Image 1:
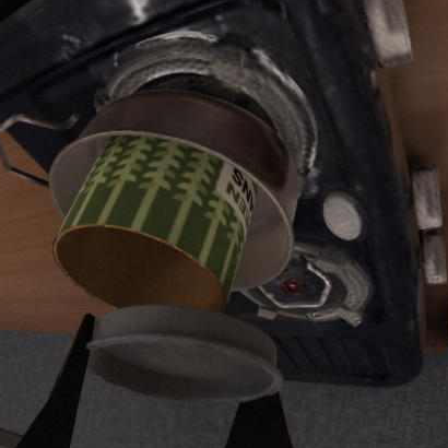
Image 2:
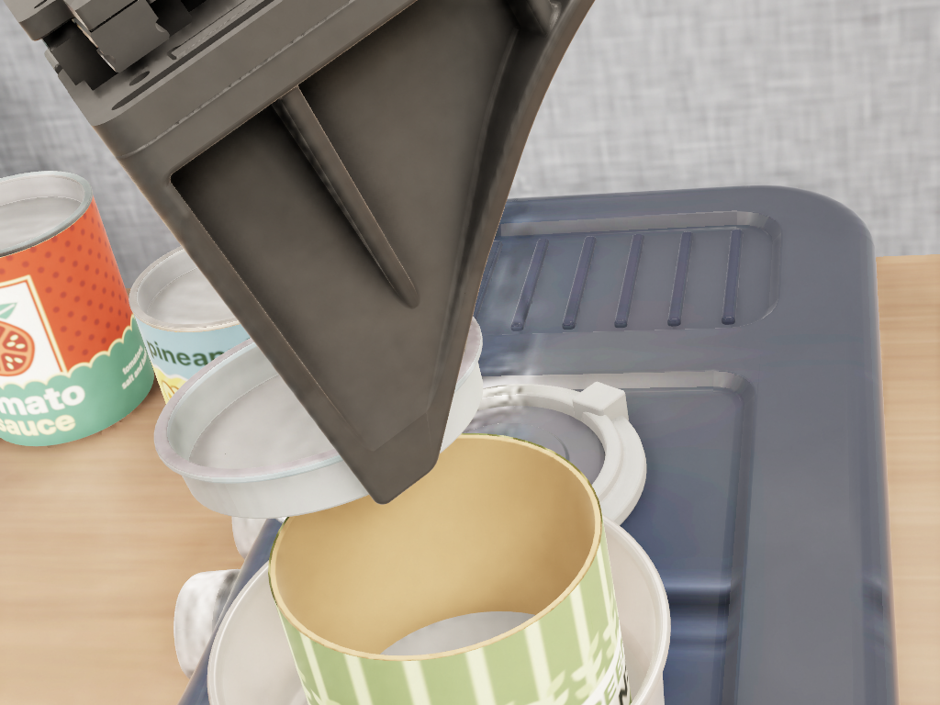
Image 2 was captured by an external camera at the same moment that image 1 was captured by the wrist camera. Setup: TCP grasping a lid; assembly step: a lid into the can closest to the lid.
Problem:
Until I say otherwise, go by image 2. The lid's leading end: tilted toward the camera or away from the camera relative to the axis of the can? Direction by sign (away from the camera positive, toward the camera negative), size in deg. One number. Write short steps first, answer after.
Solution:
If it were straight, the lid would be seen about 56° from end-on
It's seen about 64° from end-on
Its rear end leans 64 - 56 = 8° away from the camera, so its leading end points toward the camera
=> -8
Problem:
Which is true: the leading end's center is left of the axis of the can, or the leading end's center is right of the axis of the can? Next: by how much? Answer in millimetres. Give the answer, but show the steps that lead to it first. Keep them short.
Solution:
Leading end at [335, 427], can at [433, 536]
Gap along the axis ≈ 17.5 mm
Pushed straight in, it lands at [354, 498]
Its miss has a component of 67.4 px left
Scale that way ≈ 5.25 px/mm
Offset = 67.4 / 5.25 = 12.8 mm
=> 12.8 mm left
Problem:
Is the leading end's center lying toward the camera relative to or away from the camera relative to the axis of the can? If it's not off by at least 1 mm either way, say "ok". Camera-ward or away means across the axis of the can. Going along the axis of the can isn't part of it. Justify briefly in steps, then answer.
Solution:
Image 2: leading end at [335, 427], can at [433, 536]
Image 1: leading end at [184, 344], can at [137, 281]
Let g be the gap along the axis, d the offset away from image 2's camera, and s the offset to the right in image 2
s ≈ -12.8 mm
In image 2 it looks 24.4 mm out along the axis: 0.77 g + 0.64 d + 0.02 s = 24.4
In image 1 it looks 21.0 mm across the axis (right is positive): 0.93 d - 0.37 s = 21.0
Solving: g = 17.5 mm, d = 17.5 mm
=> away
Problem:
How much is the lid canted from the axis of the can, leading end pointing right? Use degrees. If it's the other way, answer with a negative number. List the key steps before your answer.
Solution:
Leading end at [335, 427]
10 mm back along its center line: [317, 382]
If it were straight, that would be at [323, 384]
The difference has a component of 5.0 px left
At about 5.41 px/mm, that's 5.0 / 5.41 = 0.9 mm
Its rear end leans asin(0.9 / 10) = 5° that way, so its leading end points right
=> 5
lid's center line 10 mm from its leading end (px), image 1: [180, 374]
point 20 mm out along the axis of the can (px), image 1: [117, 333]
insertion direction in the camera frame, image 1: [0.27, -0.88, 0.38]
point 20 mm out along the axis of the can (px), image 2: [413, 452]
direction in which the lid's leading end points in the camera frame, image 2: [0.28, 0.86, 0.43]
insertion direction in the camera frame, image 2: [0.17, 0.82, 0.54]
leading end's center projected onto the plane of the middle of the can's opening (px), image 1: [199, 297]
